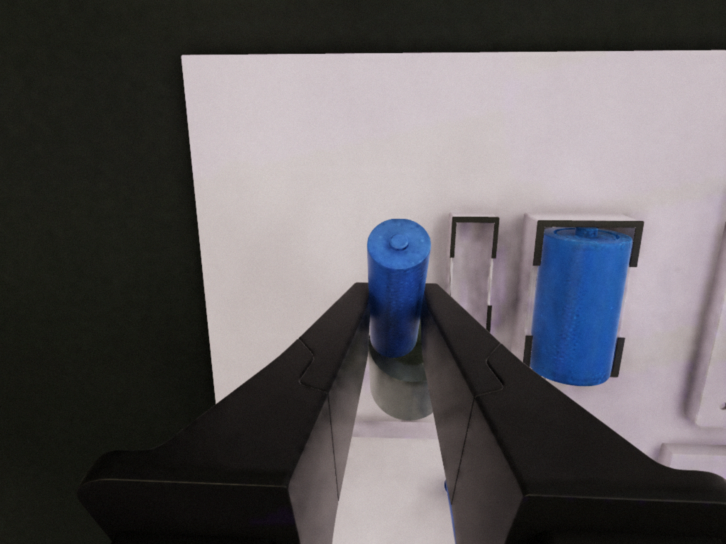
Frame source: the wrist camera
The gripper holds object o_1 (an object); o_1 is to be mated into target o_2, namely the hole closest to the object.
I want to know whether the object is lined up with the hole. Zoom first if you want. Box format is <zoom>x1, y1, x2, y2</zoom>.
<zoom>260, 190, 500, 430</zoom>
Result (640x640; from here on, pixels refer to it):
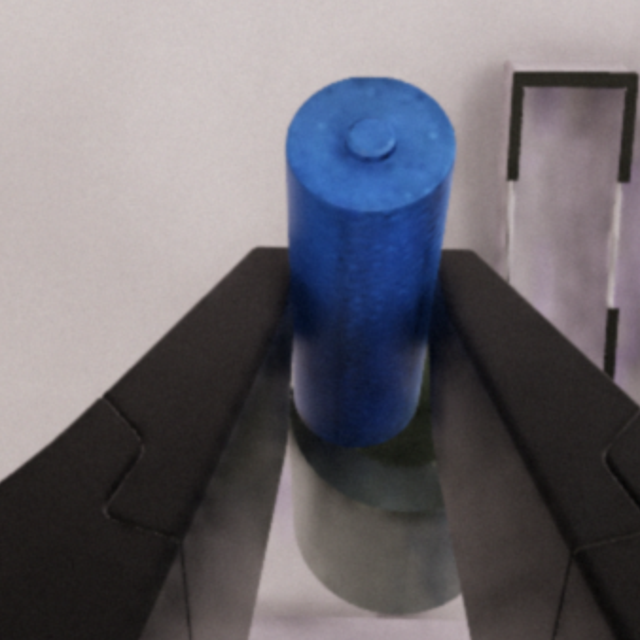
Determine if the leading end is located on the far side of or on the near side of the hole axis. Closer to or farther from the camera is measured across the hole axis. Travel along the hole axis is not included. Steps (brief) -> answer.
Leading end at (355, 392), hole at (403, 408)
Gap along the axis ≈ 4.1 mm
Pushed straight in, it lands at (355, 410)
Its miss has a component of 5.9 px to the near side
Scale that way ≈ 7.21 px/mm
Offset = 5.9 / 7.21 = 0.8 mm
So: near side
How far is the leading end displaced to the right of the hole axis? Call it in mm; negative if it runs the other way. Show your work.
Leading end at (355, 392), hole at (403, 408)
Gap along the axis ≈ 4.1 mm
Pushed straight in, it lands at (355, 410)
Its miss has a component of 47.6 px left
Scale that way ≈ 8.38 px/mm
Offset = 47.6 / 8.38 = 5.7 mm
So: -5.7
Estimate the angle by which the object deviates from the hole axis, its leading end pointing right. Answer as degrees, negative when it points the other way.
-1
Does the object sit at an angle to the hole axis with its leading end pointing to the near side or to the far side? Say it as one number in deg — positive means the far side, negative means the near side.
6
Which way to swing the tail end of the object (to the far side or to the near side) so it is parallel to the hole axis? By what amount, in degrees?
far side, 6°
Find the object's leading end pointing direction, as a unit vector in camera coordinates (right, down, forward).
[0.03, 0.55, 0.84]
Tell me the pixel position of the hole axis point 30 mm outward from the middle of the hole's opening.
(415, 255)
